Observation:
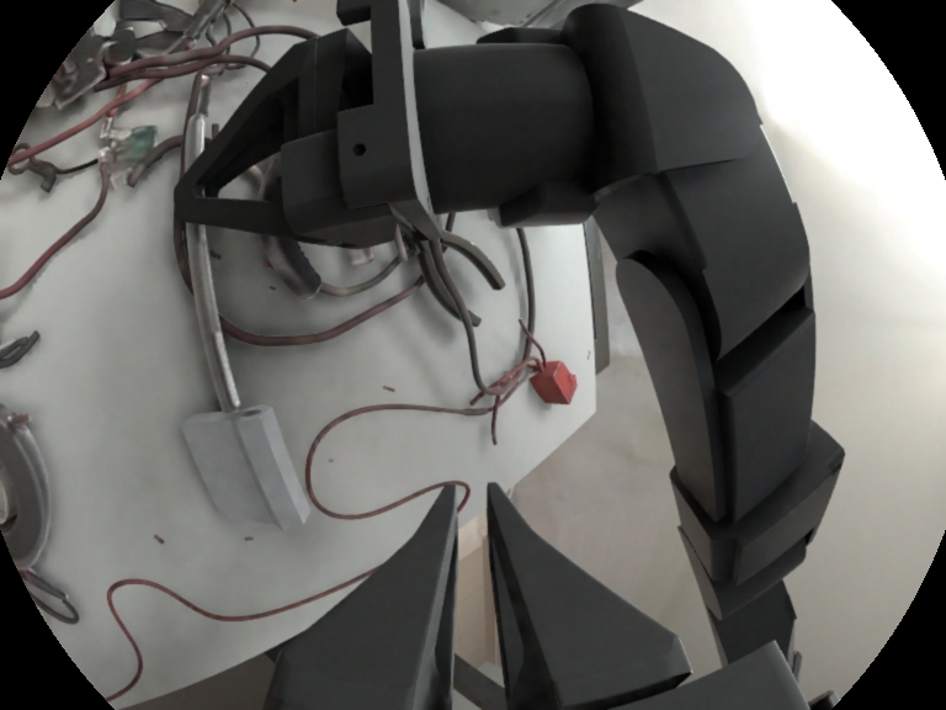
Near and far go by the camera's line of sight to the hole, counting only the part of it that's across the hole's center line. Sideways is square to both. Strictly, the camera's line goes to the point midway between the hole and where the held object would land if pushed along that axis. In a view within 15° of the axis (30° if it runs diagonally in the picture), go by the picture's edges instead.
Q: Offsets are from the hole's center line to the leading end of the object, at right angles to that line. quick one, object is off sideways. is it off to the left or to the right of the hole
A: to the left
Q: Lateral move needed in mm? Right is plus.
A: 7 mm
